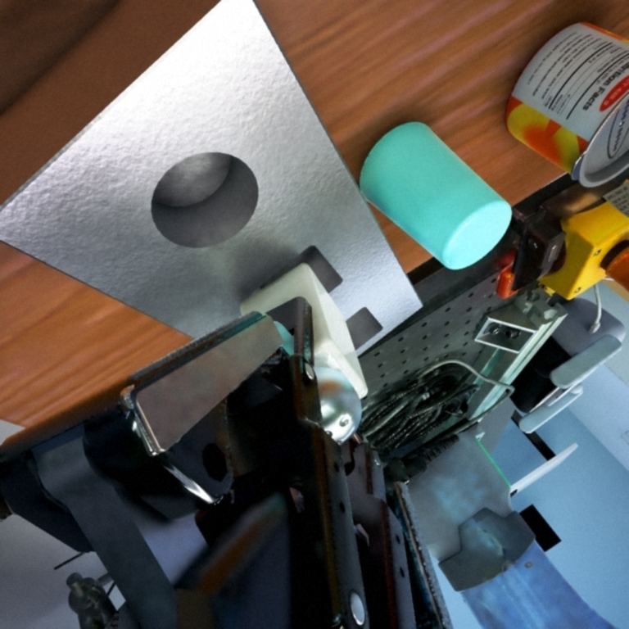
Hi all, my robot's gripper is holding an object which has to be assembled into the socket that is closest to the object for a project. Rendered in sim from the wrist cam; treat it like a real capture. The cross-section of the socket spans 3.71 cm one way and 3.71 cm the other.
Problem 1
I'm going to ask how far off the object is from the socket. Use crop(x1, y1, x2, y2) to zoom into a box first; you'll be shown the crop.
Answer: crop(140, 150, 480, 490)
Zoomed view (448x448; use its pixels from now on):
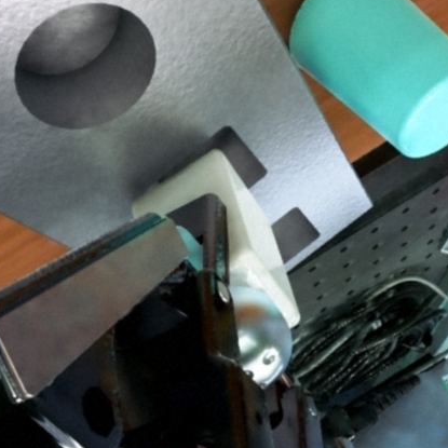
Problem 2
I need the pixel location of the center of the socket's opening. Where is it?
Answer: (209, 183)
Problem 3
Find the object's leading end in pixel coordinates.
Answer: (201, 212)
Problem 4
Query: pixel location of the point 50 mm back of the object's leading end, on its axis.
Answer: (225, 299)
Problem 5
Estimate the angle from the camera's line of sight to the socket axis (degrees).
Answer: 53°
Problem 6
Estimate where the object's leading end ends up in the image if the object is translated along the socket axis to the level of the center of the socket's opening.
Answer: (188, 191)
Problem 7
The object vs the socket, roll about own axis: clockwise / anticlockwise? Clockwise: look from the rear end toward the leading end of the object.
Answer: clockwise
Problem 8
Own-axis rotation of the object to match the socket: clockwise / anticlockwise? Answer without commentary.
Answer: anticlockwise
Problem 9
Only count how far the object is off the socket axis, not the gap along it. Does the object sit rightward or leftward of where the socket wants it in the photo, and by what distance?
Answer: Leftward, 7.7 mm
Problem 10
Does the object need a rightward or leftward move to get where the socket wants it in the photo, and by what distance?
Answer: Rightward, 7.7 mm
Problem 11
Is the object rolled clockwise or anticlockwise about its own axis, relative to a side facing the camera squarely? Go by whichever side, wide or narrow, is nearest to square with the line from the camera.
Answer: anticlockwise
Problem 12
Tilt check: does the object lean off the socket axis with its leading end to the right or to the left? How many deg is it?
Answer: right, 8°
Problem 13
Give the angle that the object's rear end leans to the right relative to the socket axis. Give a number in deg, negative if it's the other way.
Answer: -8
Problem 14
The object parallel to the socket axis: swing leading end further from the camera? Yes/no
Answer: no
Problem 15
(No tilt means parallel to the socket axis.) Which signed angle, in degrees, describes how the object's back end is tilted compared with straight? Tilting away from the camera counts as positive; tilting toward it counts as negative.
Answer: -28°
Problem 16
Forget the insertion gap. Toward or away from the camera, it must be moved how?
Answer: Away from the camera
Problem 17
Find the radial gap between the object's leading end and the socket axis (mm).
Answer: 8.2 mm
